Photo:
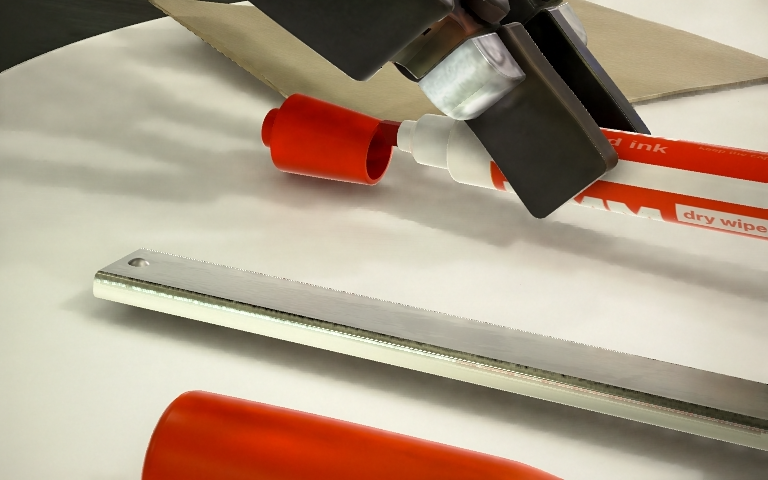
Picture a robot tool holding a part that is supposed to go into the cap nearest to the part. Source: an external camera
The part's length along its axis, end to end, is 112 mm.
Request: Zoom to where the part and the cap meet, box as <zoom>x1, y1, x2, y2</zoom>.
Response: <zoom>300, 20, 510, 230</zoom>
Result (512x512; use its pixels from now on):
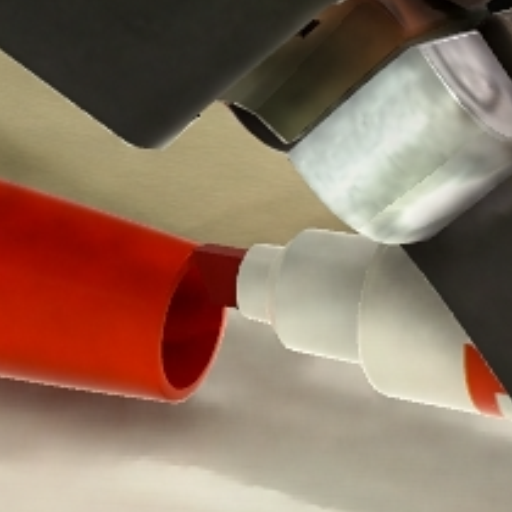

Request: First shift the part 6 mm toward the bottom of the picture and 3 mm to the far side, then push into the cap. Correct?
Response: No. Tilt the part's back end 3 degrees toward the bottom of the picture, pivoting on its leading end. Then make that move, and push it straight in.
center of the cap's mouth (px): (192, 325)
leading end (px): (198, 262)
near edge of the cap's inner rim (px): (165, 319)
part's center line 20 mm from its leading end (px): (395, 294)
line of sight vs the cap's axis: 65 degrees
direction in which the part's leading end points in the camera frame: [-0.89, -0.17, 0.43]
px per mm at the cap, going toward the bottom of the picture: 10.9

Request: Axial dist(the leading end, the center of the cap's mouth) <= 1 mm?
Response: yes
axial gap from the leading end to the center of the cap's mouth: 0 mm
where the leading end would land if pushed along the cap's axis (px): (194, 261)
